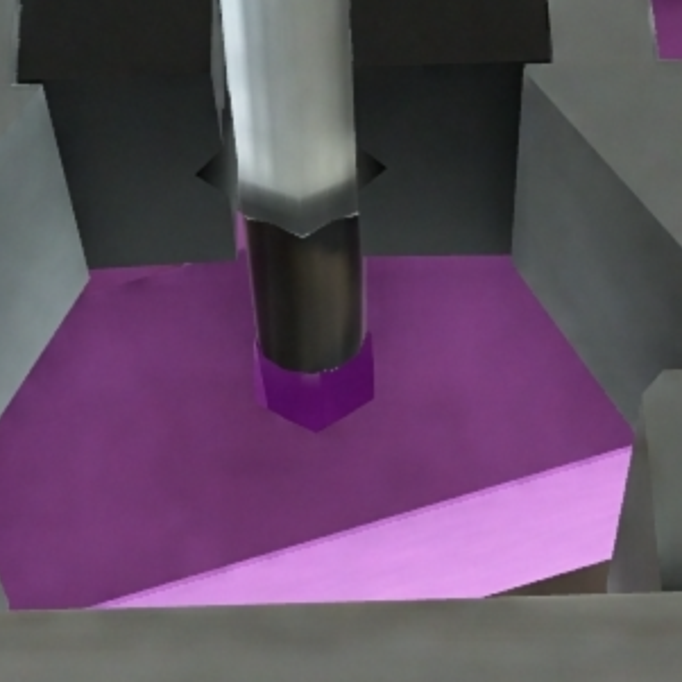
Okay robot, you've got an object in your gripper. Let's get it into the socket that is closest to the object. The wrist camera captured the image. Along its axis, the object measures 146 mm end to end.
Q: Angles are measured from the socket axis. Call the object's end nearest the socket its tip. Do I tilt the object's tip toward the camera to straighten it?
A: No.

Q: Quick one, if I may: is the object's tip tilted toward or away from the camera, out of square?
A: Toward

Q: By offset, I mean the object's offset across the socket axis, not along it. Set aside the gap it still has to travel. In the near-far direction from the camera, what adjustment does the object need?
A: Move it farther from the camera.
